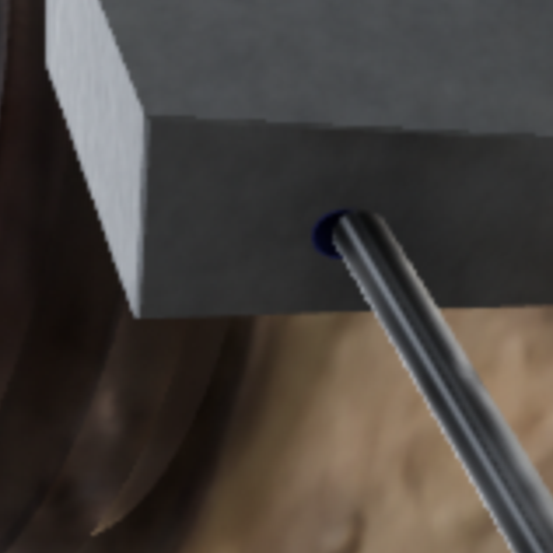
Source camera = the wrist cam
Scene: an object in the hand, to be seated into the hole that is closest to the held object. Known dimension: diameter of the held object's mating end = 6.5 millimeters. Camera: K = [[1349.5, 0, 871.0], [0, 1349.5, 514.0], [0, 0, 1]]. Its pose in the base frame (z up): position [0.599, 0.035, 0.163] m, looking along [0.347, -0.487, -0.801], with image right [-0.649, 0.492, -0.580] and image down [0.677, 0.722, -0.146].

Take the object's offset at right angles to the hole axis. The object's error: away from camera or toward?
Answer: Toward the camera.
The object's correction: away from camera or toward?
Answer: Away from the camera.
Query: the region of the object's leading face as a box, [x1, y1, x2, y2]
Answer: [330, 205, 382, 248]
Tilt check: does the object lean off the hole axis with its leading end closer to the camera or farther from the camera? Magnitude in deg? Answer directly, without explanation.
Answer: closer, 0.9°
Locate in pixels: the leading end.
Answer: (356, 227)
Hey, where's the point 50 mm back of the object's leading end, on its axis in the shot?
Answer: (522, 507)
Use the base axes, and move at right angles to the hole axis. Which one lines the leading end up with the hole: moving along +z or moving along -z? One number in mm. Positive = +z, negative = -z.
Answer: -4
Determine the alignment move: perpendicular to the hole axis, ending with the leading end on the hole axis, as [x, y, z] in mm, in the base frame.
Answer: [5.9, 0.0, -4.3]
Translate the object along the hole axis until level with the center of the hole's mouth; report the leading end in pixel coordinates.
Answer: (337, 189)
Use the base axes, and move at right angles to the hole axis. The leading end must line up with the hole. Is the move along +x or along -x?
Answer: +x
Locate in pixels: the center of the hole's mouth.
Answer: (343, 234)
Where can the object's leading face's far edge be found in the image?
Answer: (365, 245)
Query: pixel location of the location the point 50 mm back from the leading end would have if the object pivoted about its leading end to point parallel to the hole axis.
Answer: (498, 514)
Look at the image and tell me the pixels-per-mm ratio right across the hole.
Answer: 7.8
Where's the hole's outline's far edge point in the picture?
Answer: (353, 254)
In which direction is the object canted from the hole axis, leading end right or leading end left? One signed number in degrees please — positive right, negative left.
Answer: -3.0
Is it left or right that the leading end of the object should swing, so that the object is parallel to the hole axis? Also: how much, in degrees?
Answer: right, 3.0°
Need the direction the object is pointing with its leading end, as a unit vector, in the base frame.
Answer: [0.03, -1.00, 0.05]
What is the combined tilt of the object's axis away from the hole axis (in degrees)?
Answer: 3.1°
